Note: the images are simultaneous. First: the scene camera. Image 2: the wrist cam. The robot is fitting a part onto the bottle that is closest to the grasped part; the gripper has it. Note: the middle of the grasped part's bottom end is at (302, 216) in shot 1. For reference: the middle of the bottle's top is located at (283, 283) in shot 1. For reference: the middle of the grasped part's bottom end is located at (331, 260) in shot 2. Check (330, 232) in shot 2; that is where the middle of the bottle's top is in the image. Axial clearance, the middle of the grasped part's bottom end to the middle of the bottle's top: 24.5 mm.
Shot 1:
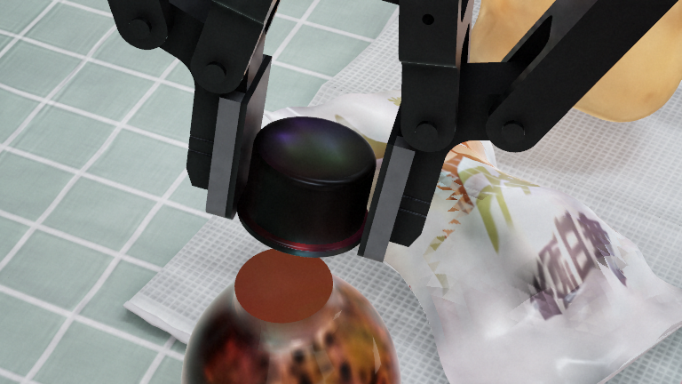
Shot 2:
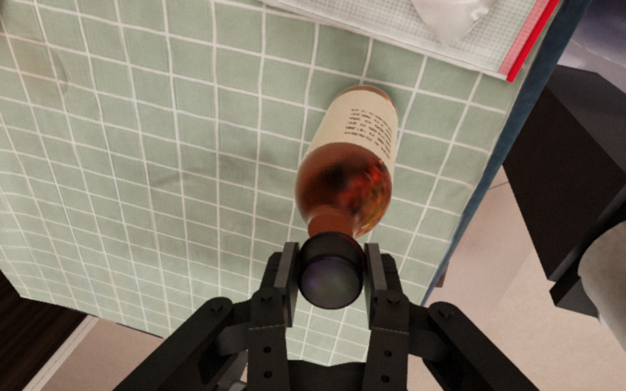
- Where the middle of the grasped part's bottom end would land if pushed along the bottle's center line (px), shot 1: (306, 278)
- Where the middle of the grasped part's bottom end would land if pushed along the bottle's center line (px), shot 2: (339, 229)
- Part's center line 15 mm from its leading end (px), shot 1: (312, 167)
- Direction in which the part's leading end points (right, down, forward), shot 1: [-0.17, 0.81, 0.57]

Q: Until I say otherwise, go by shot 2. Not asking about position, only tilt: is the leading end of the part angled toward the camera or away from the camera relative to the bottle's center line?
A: Away

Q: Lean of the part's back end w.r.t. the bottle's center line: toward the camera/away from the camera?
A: Toward

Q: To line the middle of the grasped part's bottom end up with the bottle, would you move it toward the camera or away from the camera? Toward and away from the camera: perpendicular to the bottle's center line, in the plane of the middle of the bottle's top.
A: Away

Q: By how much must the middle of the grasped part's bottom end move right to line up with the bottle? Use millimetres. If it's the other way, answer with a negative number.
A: -4.6

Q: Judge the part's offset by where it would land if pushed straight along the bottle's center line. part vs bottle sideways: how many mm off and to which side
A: 4.6 mm, right
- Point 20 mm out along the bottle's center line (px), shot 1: (279, 233)
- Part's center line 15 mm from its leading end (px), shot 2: (330, 276)
